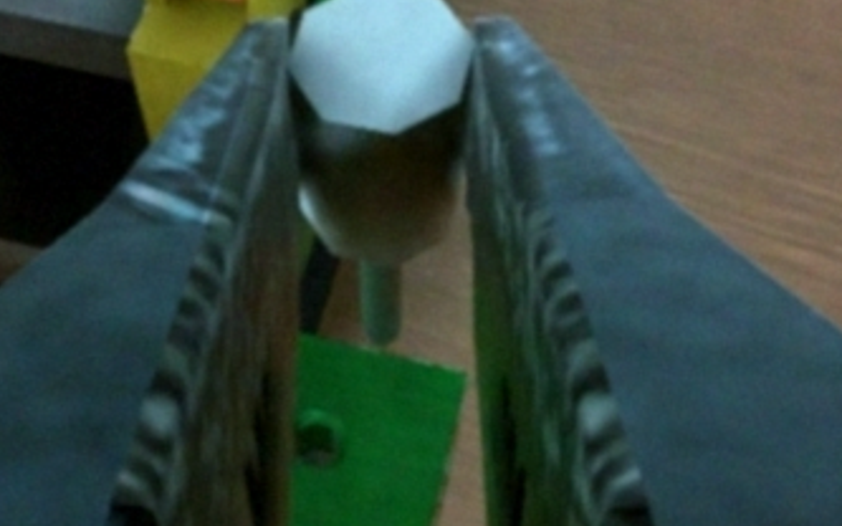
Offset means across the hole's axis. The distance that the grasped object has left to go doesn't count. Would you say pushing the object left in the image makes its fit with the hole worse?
No
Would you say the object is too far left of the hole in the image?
No
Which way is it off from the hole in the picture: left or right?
Right
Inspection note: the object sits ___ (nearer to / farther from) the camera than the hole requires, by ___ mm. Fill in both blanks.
Farther from, 7 mm
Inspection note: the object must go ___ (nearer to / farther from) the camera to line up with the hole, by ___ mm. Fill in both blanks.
Nearer to, 7 mm
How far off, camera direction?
7 mm too far from the camera.
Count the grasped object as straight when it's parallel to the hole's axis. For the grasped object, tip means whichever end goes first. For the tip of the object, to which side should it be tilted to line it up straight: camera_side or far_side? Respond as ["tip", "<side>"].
["tip", "camera_side"]
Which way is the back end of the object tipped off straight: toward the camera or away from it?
The back end is tipped toward the camera.
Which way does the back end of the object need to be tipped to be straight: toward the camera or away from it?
The back end needs to be tipped away from the camera.
